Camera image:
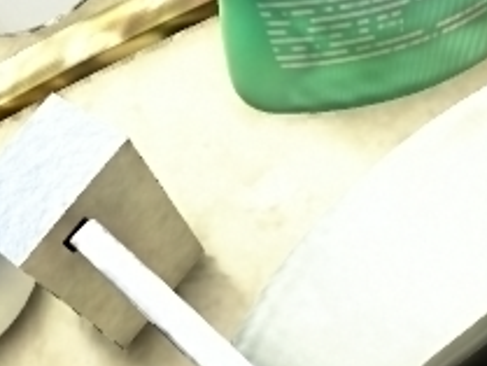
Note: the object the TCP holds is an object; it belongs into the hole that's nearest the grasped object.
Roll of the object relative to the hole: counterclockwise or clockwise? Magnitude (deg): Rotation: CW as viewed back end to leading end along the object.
Can't tell exactly from this view: probably between 9° clockwise and 20° counterclockwise. I'd look again from closer, or from another side.
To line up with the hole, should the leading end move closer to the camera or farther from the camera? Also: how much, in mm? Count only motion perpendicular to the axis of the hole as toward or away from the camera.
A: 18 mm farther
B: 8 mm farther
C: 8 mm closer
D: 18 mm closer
B
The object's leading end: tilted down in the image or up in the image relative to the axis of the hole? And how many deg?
6° up
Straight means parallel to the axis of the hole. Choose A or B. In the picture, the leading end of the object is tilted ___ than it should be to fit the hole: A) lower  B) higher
B
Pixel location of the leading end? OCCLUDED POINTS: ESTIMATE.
(84, 233)
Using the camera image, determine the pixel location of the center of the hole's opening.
(79, 235)
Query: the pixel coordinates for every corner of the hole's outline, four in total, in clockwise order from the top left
(84, 215), (95, 227), (73, 253), (61, 243)
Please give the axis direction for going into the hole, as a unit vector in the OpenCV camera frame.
[-0.68, -0.55, 0.48]
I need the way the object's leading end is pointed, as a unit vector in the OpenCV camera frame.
[-0.63, -0.62, 0.47]
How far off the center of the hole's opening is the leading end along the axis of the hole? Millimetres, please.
7 mm
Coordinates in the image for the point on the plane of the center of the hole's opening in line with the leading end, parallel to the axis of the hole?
(67, 221)
